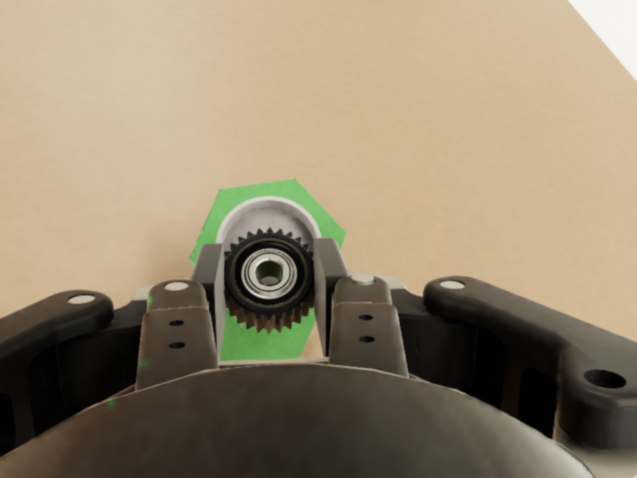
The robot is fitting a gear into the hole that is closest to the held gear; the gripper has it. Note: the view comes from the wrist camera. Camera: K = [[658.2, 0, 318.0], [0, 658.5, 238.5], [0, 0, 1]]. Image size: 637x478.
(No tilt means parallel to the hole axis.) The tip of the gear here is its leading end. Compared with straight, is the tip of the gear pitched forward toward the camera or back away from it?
The tip is pitched forward toward the camera.
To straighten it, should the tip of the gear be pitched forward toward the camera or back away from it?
The tip should be pitched back away from the camera.
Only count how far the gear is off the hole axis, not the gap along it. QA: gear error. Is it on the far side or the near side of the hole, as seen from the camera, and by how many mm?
Near side, 17.7 mm
